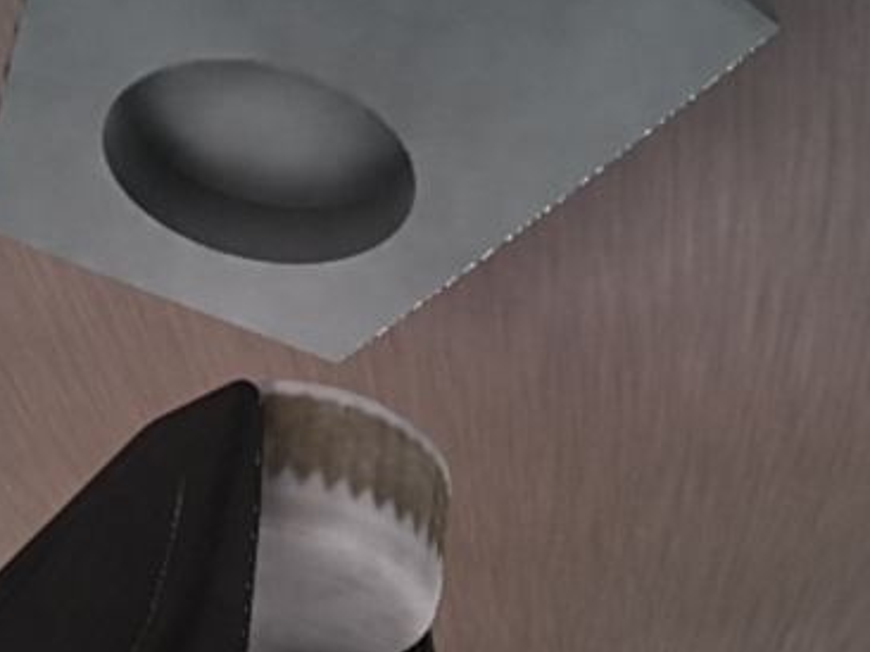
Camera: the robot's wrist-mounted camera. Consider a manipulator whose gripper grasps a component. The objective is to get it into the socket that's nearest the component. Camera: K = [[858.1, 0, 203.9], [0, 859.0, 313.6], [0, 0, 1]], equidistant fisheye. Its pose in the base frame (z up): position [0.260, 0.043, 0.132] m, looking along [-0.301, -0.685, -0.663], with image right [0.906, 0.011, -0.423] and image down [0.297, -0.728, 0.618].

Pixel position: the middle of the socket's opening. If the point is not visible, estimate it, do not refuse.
(255, 175)
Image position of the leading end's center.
(303, 479)
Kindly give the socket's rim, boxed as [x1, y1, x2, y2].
[102, 58, 415, 264]
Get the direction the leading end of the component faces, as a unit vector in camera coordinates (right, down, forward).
[0.23, -0.67, 0.70]
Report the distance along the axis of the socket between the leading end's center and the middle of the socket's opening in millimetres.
31 mm
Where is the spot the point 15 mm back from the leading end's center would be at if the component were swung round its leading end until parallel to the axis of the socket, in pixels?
(273, 621)
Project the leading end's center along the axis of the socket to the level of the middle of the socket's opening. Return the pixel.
(349, 232)
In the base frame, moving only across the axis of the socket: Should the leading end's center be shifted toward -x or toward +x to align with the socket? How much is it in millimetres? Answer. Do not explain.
-x, 11 mm
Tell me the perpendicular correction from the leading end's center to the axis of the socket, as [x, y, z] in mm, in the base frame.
[-10.5, 7.8, 4.7]
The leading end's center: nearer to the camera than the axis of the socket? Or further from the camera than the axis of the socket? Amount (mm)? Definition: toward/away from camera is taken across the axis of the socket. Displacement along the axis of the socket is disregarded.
further, 7 mm
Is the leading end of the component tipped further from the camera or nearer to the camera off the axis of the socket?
further
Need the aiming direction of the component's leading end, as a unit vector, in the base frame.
[-0.20, 0.01, -0.98]
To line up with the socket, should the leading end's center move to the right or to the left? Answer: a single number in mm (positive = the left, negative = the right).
12
